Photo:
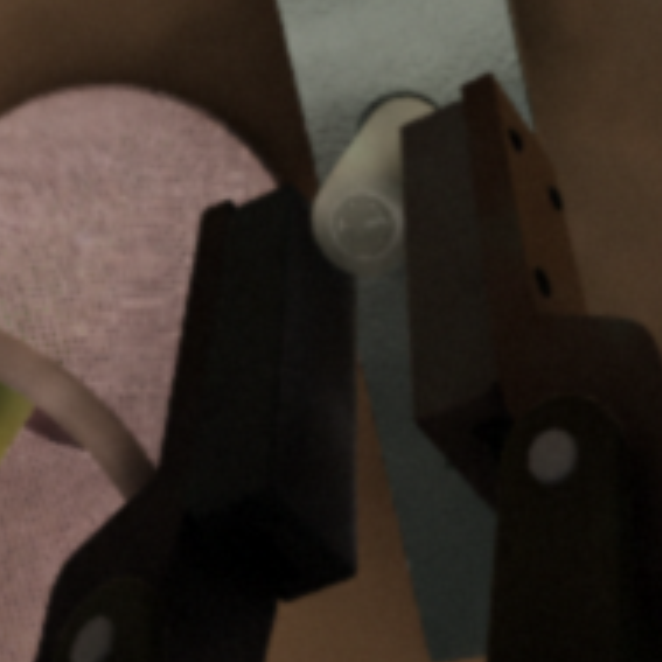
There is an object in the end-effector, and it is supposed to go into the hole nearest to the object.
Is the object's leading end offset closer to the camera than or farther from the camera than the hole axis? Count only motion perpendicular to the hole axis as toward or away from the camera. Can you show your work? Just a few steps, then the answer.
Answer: Leading end at (407,140), hole at (403,139)
Gap along the axis ≈ 8.8 mm
Pushed straight in, it lands at (411,123)
Its miss has a component of 17.4 px closer to the camera
Scale that way ≈ 5.37 px/mm
Offset = 17.4 / 5.37 = 3.2 mm
=> closer
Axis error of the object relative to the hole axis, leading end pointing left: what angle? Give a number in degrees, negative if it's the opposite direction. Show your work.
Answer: Leading end at (407,140)
30 mm back along its center line: (375,202)
If it were straight, that would be at (392,215)
The difference has a component of 20.0 px left
At about 6.96 px/mm, that's 20.0 / 6.96 = 2.9 mm
Its back end leans asin(2.9 / 30) = 6° that way, so its leading end points right
=> -6
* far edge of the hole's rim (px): (393,185)
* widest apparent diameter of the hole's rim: 98 px
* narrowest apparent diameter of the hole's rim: 94 px
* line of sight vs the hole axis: 21°
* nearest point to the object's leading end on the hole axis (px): (399,157)
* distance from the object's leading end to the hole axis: 3.3 mm
